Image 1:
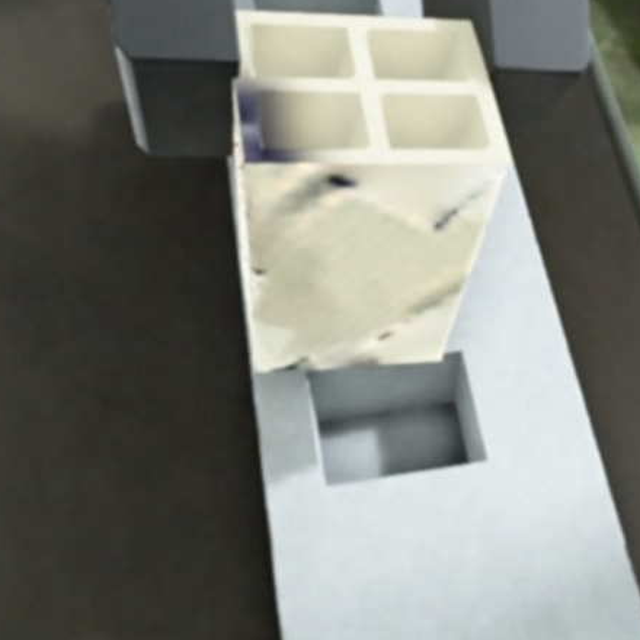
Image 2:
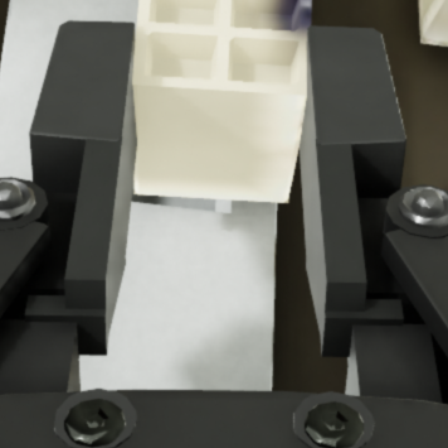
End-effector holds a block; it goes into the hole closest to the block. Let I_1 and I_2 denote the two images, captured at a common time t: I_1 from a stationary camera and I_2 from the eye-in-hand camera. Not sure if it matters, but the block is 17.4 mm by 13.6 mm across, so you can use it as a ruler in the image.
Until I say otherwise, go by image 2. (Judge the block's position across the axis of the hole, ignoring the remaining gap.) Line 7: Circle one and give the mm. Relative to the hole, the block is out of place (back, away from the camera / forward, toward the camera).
Forward, toward the camera, 4.1 mm
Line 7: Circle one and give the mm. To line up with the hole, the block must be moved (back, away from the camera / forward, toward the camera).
Back, away from the camera, 4.1 mm
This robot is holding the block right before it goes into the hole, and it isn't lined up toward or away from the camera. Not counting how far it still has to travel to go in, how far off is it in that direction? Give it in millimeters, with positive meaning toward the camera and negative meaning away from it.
+4.1 mm
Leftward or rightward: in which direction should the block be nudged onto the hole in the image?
Leftward
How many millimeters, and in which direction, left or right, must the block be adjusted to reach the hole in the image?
5.4 mm, left
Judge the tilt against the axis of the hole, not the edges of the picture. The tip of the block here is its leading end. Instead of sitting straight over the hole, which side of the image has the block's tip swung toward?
Right
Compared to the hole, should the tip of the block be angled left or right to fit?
Left.
